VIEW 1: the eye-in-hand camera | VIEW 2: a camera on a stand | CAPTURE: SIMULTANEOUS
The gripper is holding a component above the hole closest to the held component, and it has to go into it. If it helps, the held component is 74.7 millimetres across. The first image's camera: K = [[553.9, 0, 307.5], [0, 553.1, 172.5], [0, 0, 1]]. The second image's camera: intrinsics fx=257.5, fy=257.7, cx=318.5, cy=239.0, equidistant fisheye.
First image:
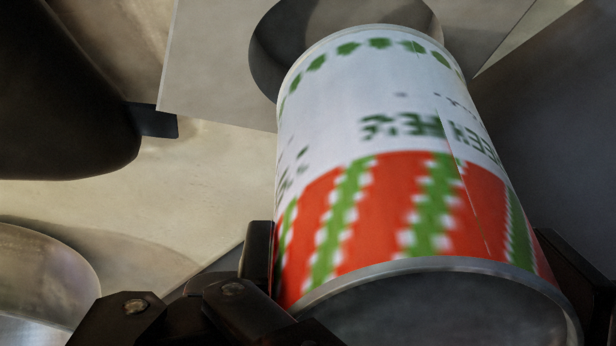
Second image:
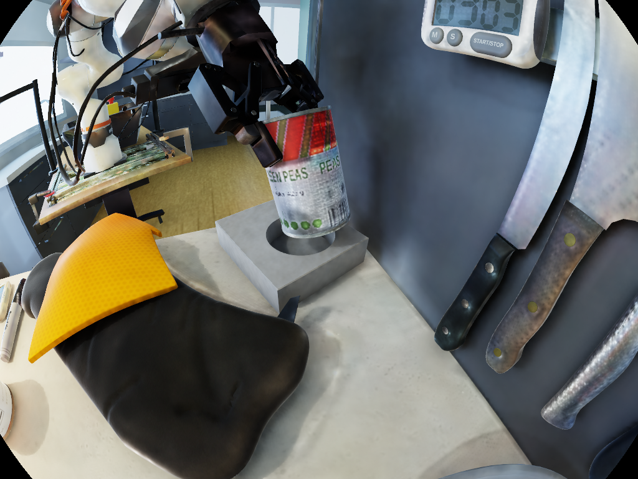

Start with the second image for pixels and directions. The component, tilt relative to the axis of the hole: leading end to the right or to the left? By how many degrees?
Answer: 14° right
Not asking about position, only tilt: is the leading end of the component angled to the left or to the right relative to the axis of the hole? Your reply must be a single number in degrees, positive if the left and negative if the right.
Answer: -14
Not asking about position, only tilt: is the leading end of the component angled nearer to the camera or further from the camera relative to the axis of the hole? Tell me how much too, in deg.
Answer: 8° nearer
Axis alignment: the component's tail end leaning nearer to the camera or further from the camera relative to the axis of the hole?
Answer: Further
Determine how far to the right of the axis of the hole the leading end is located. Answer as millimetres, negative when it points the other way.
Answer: 16
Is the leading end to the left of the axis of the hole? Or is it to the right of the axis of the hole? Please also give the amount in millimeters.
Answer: 16 mm right
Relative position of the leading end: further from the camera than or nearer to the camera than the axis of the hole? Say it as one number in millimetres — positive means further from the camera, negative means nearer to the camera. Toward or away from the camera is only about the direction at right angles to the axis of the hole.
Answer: 2
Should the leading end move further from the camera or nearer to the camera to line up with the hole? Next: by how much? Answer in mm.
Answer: 2 mm nearer
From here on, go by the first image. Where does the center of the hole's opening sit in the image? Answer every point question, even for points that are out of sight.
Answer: x=345, y=60
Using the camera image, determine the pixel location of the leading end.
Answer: x=371, y=112
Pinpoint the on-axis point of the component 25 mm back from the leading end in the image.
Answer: x=378, y=150
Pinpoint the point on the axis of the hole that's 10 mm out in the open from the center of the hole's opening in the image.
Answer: x=347, y=79
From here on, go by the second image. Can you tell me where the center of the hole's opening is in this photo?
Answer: x=300, y=232
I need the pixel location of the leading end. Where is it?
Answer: x=316, y=220
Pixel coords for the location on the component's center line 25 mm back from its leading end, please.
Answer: x=311, y=198
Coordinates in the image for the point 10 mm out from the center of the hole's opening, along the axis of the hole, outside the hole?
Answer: x=300, y=225
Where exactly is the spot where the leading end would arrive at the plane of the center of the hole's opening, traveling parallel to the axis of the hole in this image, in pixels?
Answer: x=315, y=232
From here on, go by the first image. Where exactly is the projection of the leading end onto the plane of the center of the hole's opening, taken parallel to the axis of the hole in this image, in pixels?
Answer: x=367, y=83
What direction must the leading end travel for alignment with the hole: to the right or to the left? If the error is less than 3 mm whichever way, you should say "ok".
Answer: Left
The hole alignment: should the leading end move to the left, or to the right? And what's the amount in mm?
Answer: 8 mm left
